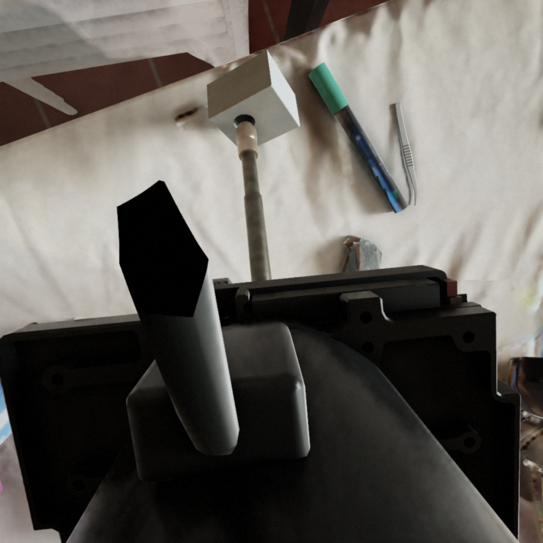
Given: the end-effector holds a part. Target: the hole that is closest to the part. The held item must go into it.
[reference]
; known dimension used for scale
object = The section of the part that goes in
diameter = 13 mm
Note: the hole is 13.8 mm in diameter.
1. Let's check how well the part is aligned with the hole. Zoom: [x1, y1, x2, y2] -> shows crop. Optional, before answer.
[200, 100, 300, 200]
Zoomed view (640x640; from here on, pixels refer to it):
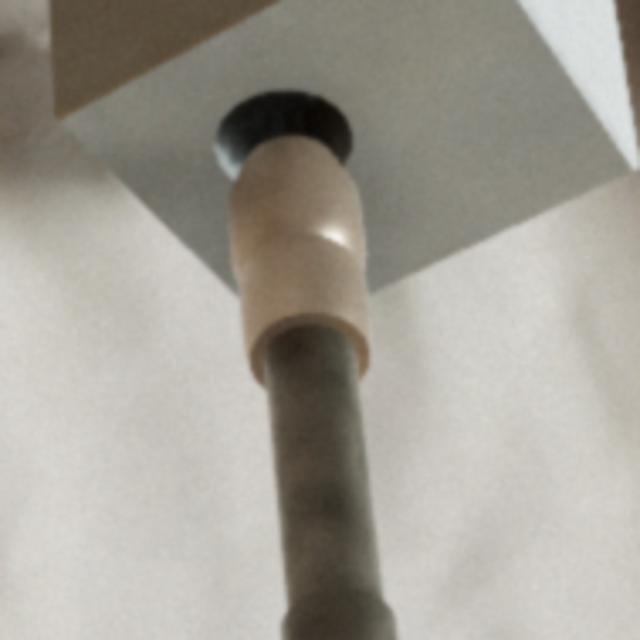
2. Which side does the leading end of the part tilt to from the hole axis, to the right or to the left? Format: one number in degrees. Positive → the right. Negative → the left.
0
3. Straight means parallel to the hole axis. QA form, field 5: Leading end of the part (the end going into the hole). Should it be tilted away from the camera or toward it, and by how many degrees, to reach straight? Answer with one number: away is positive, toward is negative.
-7°
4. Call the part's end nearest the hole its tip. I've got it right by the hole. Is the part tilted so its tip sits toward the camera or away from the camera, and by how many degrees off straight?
Tip away from the camera, 7°
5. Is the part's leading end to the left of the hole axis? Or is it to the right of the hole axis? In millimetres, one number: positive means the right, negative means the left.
0.3
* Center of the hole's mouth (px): [283, 143]
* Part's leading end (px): [289, 169]
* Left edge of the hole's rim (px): [214, 149]
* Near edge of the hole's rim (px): [278, 90]
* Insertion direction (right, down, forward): [-0.10, -0.93, 0.35]
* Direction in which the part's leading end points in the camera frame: [-0.11, -0.89, 0.45]
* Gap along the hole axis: 2.9 mm
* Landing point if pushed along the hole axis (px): [287, 145]
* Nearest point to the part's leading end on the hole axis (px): [286, 166]
